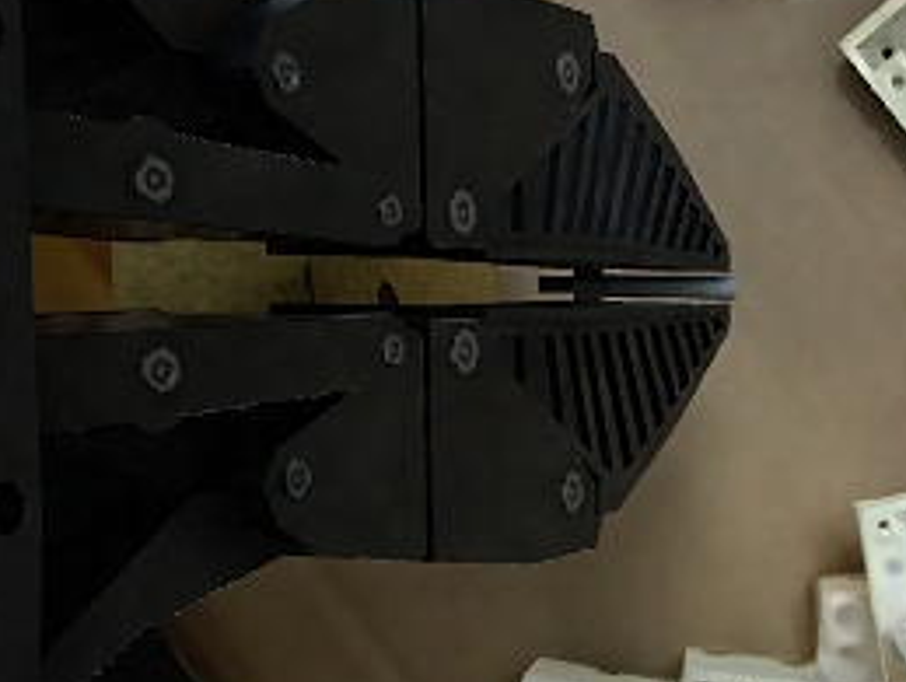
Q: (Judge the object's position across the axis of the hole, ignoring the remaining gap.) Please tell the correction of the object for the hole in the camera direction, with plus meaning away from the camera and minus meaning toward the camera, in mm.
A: +3.6 mm

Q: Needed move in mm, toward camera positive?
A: -3.6 mm

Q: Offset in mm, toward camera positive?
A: 3.6 mm

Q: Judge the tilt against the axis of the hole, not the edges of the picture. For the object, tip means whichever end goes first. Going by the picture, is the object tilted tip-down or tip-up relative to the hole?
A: tip-up

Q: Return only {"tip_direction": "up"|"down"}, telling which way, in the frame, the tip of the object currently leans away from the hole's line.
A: {"tip_direction": "up"}

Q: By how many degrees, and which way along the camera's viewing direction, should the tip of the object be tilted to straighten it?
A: 7° away from the camera
